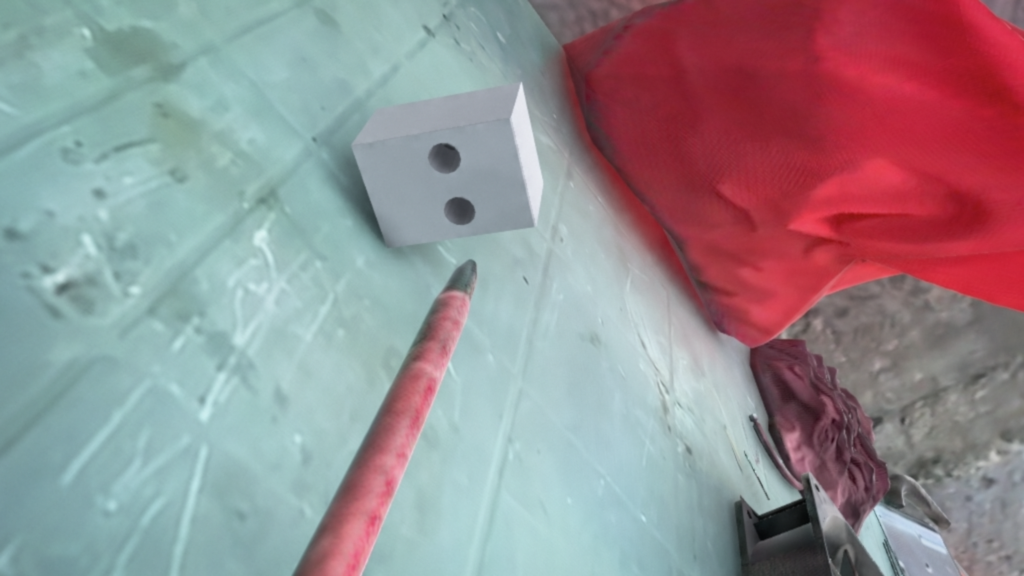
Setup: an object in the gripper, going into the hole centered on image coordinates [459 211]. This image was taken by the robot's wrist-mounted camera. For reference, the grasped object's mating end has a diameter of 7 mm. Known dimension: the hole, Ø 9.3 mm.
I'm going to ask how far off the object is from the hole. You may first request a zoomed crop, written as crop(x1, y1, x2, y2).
crop(390, 130, 580, 320)
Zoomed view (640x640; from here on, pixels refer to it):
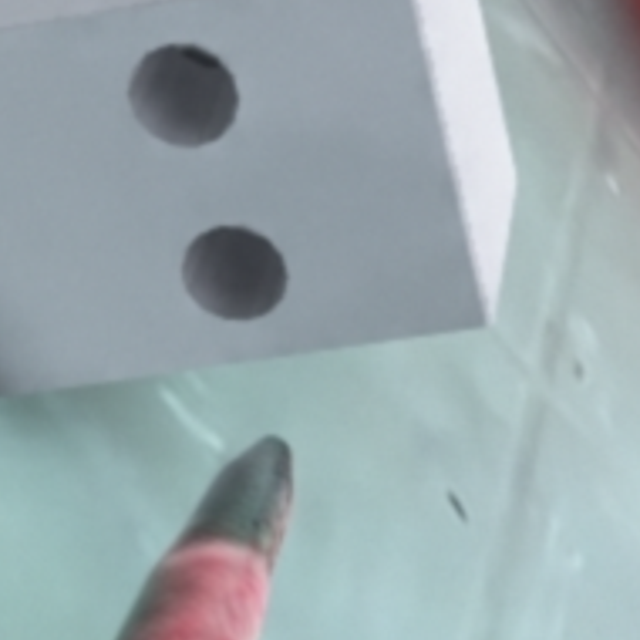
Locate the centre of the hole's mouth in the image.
(234, 273)
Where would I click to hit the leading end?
(272, 453)
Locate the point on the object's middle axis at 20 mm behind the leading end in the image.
(213, 578)
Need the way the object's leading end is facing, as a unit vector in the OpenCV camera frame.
[0.15, -0.45, 0.88]
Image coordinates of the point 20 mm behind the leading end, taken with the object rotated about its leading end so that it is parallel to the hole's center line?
(228, 607)
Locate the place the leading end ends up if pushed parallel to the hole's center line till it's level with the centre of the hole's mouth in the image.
(328, 253)
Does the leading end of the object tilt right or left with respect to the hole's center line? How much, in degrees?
right, 4°
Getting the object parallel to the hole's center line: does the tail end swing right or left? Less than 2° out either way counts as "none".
right
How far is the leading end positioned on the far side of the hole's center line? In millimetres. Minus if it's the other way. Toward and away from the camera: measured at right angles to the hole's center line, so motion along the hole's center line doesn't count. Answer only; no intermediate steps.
-4.7
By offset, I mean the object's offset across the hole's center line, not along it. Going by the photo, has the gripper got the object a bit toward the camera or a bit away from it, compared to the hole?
A bit toward the camera, 4.7 mm.
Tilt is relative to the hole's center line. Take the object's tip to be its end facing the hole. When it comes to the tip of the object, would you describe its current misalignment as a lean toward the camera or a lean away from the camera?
Away
